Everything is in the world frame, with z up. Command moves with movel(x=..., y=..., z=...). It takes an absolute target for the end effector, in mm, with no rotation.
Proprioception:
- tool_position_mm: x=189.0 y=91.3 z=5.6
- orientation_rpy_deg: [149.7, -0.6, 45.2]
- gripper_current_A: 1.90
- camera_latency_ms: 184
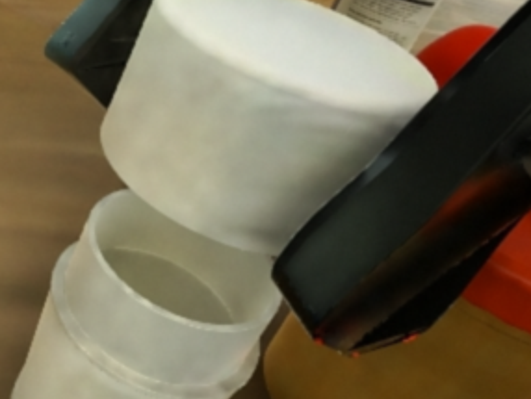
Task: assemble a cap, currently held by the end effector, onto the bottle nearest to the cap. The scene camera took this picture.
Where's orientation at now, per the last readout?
[149.7, -0.6, 45.2]
